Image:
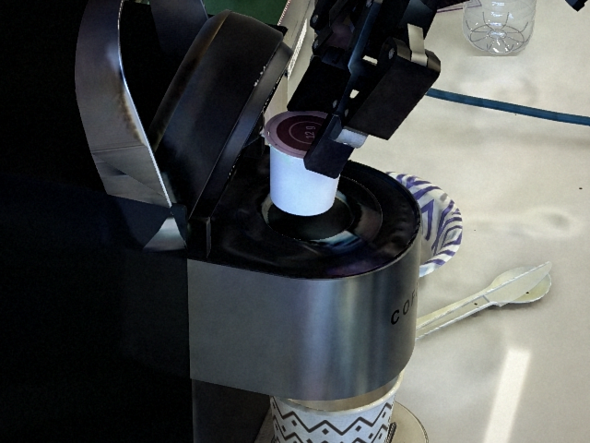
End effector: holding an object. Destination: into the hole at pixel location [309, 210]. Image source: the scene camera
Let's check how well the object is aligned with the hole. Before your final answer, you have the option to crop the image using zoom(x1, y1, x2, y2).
zoom(190, 70, 410, 290)
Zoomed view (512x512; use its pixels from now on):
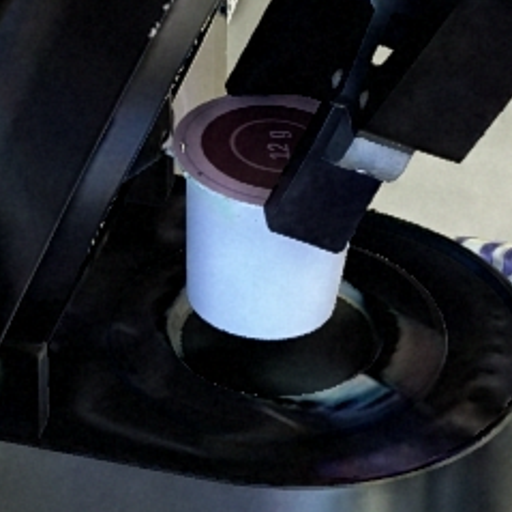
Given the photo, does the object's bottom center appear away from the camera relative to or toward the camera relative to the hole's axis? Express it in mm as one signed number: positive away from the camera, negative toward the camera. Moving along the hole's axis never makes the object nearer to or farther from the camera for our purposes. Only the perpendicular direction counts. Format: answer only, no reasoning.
-1.5
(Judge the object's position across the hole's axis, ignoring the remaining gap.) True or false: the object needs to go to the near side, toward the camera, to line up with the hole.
False
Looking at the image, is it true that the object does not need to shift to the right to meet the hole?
No
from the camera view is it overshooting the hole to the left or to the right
to the left
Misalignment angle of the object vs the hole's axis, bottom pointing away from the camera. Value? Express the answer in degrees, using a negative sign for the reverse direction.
-1
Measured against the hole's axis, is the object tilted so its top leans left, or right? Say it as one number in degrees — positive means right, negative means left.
4
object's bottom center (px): (260, 297)
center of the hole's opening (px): (277, 327)
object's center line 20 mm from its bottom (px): (268, 230)
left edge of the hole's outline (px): (167, 325)
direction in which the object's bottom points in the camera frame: [-0.09, 0.81, 0.58]
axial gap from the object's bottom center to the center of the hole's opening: 10.2 mm
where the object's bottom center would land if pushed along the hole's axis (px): (259, 331)
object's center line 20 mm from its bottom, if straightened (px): (261, 231)
